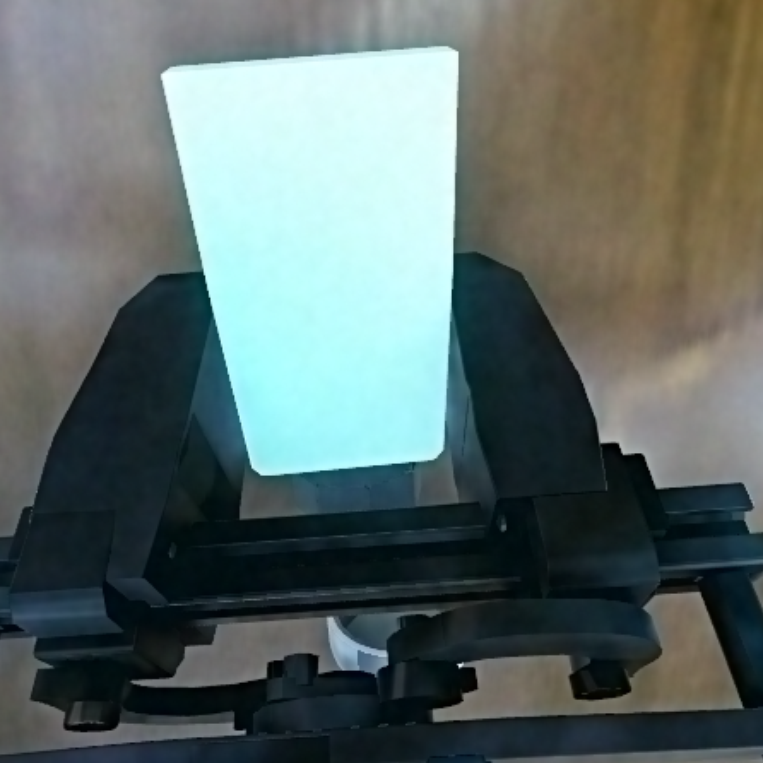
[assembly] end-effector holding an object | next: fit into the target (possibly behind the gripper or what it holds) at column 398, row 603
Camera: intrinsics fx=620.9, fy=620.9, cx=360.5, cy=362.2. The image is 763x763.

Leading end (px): (359, 495)
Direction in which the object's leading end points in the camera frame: [0.08, 0.96, 0.28]
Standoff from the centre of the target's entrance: 25.1 mm
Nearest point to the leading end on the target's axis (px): (390, 484)
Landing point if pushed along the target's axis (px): (369, 616)

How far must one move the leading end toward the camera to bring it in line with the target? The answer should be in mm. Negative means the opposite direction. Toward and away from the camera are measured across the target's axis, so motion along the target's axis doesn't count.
-3.3

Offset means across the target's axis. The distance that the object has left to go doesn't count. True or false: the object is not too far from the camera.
True

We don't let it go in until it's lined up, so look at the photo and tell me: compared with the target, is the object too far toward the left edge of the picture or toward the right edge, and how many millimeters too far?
Toward the left edge, 5.7 mm

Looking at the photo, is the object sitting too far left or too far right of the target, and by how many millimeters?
Too far left, 5.7 mm

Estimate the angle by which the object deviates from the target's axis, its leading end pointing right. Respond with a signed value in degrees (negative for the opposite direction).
0
